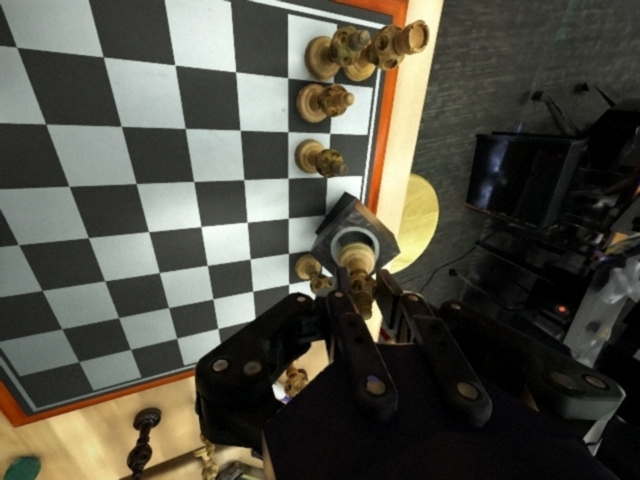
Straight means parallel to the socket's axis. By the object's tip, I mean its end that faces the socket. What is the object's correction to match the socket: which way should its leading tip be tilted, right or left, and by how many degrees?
Right, 7 degrees

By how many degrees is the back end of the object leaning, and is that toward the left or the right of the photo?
7°, toward the right.

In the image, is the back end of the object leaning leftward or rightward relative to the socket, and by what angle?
Rightward, 7°

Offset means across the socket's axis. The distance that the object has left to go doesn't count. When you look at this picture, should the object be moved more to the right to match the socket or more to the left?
left

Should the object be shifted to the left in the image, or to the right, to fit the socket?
It should be shifted to the left.

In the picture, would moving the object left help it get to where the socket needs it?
Yes

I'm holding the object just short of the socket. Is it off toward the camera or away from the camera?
It's off away from the camera.

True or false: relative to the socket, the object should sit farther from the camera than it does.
False

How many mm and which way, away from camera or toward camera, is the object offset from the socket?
4.1 mm away from the camera.

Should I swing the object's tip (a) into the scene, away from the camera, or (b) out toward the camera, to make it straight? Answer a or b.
a

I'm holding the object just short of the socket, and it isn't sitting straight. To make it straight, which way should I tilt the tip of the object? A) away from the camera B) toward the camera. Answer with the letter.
A
